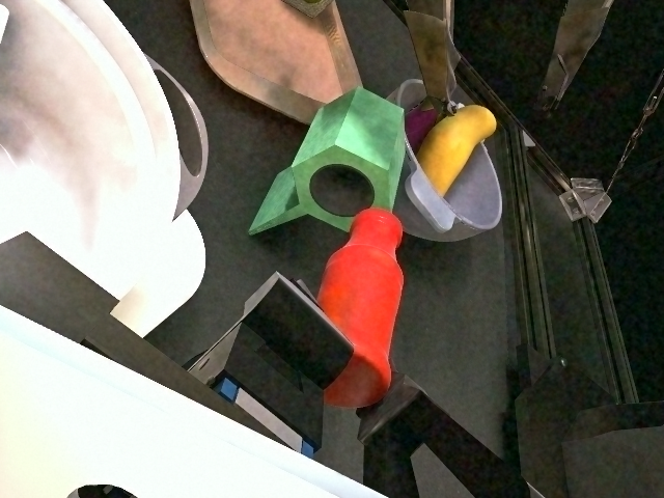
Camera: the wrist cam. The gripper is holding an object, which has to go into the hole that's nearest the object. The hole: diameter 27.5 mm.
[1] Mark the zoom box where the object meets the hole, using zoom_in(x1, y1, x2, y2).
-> zoom_in(220, 40, 580, 400)
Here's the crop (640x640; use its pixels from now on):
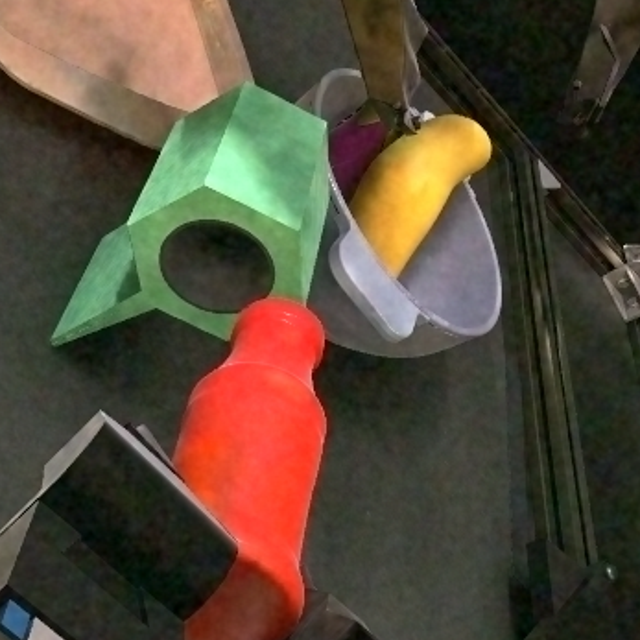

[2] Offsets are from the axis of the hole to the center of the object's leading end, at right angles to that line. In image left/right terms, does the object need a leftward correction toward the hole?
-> Yes

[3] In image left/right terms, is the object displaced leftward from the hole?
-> No

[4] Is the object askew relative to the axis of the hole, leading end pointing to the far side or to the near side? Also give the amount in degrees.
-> far side, 5°

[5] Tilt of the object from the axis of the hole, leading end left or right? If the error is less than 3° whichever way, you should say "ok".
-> ok

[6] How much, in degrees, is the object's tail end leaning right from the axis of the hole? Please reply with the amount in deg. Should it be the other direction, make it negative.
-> -1

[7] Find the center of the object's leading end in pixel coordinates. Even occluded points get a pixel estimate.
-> (279,333)

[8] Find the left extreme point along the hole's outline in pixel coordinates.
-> (163,253)

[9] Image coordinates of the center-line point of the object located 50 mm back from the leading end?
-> (236,489)

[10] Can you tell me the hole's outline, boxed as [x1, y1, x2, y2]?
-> [163, 223, 270, 310]

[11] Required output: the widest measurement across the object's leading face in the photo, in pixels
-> 91 px

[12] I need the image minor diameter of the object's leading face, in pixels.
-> 71 px

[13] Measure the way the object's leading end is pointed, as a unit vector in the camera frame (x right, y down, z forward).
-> [0.23, -0.63, 0.74]

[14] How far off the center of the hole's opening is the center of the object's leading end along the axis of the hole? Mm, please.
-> 19.7 mm

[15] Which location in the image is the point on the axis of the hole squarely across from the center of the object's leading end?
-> (198,320)

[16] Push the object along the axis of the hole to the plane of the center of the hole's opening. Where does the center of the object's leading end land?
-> (292,280)
